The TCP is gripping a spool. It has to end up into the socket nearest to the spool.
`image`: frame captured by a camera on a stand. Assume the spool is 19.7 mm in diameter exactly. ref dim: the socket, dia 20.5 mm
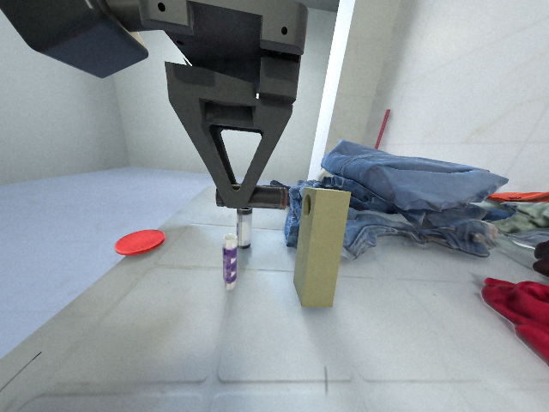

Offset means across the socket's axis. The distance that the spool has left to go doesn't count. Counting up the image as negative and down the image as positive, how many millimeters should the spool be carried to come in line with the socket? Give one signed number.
+4.6 mm

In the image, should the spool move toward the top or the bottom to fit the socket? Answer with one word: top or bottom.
bottom
